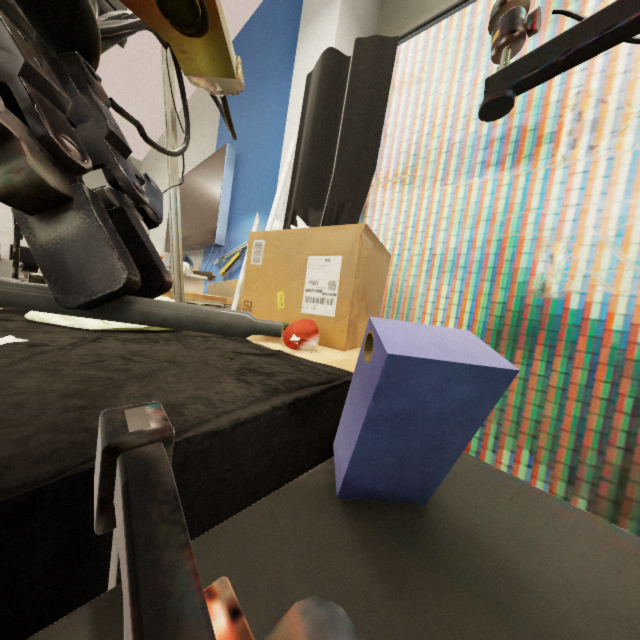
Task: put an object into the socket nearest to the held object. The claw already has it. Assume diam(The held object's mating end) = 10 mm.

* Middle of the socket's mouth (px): (368, 346)
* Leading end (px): (282, 330)
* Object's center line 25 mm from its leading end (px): (215, 320)
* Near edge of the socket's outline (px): (372, 347)
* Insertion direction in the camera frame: [0.99, 0.14, 0.08]
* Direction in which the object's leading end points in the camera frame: [0.99, 0.14, 0.06]
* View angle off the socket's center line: 72 degrees
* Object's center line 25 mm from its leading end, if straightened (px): (214, 321)
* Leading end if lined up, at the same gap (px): (283, 335)
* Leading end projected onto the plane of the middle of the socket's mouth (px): (375, 342)
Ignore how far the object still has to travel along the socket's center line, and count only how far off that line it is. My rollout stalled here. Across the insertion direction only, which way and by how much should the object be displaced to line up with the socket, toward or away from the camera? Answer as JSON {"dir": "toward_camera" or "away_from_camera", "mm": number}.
{"dir": "away_from_camera", "mm": 8.2}
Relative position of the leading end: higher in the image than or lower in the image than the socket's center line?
Higher
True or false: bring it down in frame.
True
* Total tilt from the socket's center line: 1 degree
